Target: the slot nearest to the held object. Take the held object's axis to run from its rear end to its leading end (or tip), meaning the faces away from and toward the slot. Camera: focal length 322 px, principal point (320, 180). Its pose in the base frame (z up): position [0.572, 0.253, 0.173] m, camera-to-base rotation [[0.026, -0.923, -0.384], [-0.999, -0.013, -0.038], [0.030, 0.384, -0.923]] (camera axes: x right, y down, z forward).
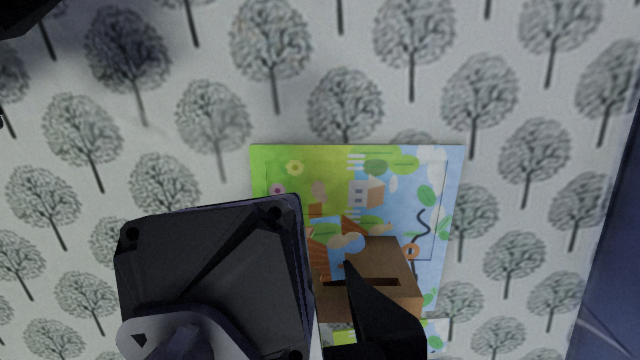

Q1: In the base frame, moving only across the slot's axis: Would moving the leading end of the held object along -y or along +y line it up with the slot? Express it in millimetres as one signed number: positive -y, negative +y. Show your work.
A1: Move right ≈ 29.8 mm, along [0.00, -0.99, 0.12]
Move to the far side ≈ 11.8 mm, along [0.00, -0.12, -0.99]
y: 29.8 × -0.99 + 11.8 × -0.12 = -30.9 mm
Final answer: 30.9
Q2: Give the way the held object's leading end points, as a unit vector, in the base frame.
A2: [-0.99, -0.14, -0.04]
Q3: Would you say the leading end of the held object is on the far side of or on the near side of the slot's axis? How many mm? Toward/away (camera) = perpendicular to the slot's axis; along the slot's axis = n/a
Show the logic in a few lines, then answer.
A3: Leading end at (311, 282), slot at (361, 281)
Gap along the axis ≈ 6.3 mm
Pushed straight in, it lands at (311, 291)
Its miss has a component of 13.4 px to the near side
Scale that way ≈ 1.14 px/mm
Offset = 13.4 / 1.14 = 11.8 mm
Final answer: near side, 11.8 mm
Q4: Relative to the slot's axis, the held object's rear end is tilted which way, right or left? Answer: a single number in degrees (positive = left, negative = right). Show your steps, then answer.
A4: Leading end at (311, 282)
10 mm back along its center line: (309, 269)
If it were straight, that would be at (311, 268)
The difference has a component of 2.4 px left
At about 1.75 px/mm, that's 2.4 / 1.75 = 1.4 mm
Its rear end leans asin(1.4 / 10) = 8° that way, so its leading end points right
Final answer: 8
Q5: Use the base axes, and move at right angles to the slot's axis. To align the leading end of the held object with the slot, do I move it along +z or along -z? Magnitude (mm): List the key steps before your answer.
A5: Move right ≈ 29.8 mm, along [0.00, -0.99, 0.12]
Move to the far side ≈ 11.8 mm, along [0.00, -0.12, -0.99]
z: 29.8 × 0.12 + 11.8 × -0.99 = -8.1 mm
Final answer: -z, 8.1 mm
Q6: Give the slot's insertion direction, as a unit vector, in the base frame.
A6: [-1.00, 0.00, 0.00]
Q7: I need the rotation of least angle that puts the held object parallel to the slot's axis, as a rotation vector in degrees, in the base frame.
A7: [0, 2, -8]
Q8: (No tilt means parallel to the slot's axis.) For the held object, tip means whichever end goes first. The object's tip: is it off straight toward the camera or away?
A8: Away, by 3°.
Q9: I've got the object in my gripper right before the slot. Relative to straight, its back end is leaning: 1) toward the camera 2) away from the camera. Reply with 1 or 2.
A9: 1
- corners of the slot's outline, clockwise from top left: (322, 277), (398, 277), (401, 286), (323, 286)
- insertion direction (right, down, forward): [-0.03, 0.92, 0.38]
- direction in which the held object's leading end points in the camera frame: [0.11, 0.90, 0.42]
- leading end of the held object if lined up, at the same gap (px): (362, 273)
